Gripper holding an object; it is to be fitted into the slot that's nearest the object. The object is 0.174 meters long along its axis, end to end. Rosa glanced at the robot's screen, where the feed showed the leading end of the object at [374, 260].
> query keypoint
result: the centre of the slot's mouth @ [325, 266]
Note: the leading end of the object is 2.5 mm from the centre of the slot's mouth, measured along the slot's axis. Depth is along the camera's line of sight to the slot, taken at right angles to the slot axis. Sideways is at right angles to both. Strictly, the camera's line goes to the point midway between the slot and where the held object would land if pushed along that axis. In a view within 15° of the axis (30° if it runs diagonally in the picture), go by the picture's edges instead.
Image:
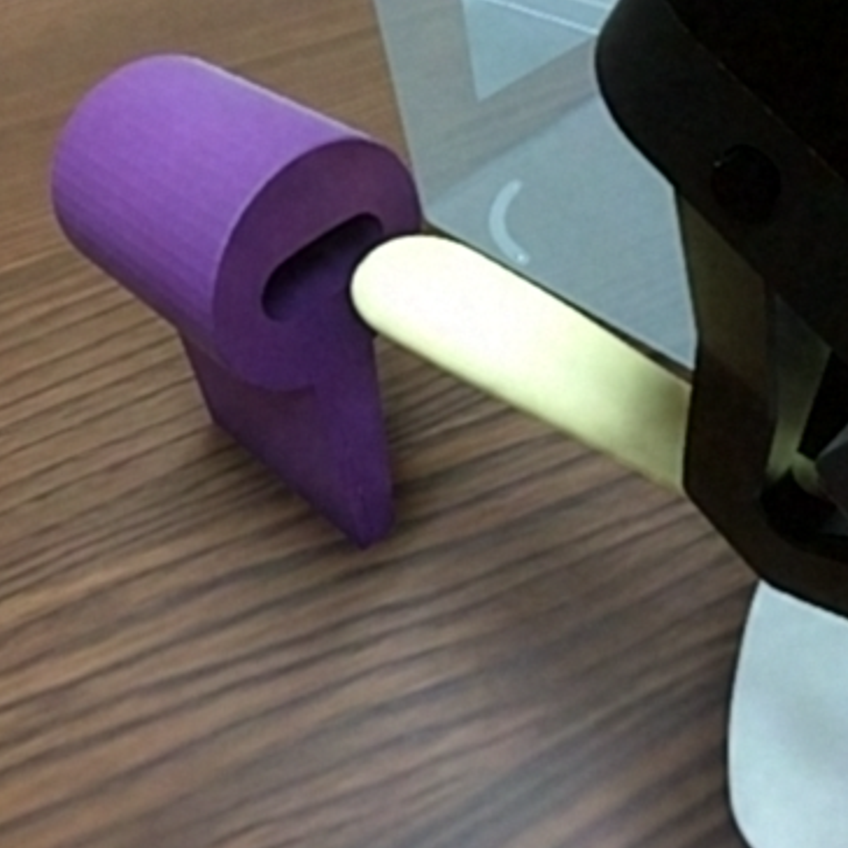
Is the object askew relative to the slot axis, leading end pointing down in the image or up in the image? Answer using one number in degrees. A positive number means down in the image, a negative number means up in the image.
0

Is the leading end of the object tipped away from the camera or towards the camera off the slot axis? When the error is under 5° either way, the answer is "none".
none

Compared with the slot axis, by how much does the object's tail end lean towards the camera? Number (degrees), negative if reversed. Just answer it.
1

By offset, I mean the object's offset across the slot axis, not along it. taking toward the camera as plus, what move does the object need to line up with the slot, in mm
+7.4 mm

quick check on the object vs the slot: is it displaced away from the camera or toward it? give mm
away from the camera, 7.4 mm

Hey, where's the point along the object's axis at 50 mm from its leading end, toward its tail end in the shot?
[610, 395]

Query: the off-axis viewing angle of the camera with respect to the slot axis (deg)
48°

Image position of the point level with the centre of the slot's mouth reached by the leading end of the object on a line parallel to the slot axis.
[364, 255]

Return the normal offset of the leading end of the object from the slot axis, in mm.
9.0 mm

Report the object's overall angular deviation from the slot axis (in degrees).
1°
